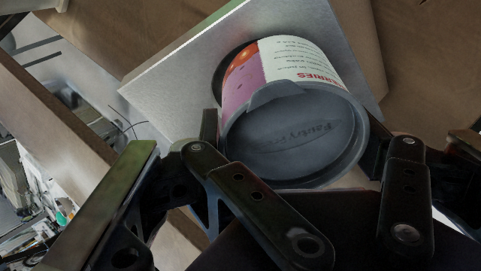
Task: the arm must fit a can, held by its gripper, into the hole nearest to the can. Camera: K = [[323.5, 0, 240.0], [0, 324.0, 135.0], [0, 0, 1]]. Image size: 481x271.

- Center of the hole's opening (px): (266, 91)
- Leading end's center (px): (276, 86)
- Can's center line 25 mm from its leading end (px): (283, 112)
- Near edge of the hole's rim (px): (253, 39)
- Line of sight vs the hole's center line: 31 degrees
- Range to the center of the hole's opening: 19.2 cm
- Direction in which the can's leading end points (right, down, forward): [-0.06, -0.65, 0.76]
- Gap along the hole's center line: 0.5 cm
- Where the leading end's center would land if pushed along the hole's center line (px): (275, 82)
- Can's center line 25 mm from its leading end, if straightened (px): (282, 111)
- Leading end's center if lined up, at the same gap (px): (266, 95)

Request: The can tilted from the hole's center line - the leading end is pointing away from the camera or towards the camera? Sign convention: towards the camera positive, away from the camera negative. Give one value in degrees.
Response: 3

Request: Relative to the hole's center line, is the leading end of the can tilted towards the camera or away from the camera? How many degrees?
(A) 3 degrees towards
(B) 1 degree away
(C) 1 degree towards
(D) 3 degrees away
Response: A

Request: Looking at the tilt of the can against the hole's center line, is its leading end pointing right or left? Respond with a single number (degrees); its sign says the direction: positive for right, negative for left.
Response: -1

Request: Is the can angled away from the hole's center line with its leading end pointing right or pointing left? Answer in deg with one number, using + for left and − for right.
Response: 1

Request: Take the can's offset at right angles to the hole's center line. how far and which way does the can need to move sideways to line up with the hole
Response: 6 mm left

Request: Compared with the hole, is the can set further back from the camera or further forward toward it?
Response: Further forward

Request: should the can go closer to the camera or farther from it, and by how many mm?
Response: farther from the camera, 5 mm
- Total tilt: 3 degrees
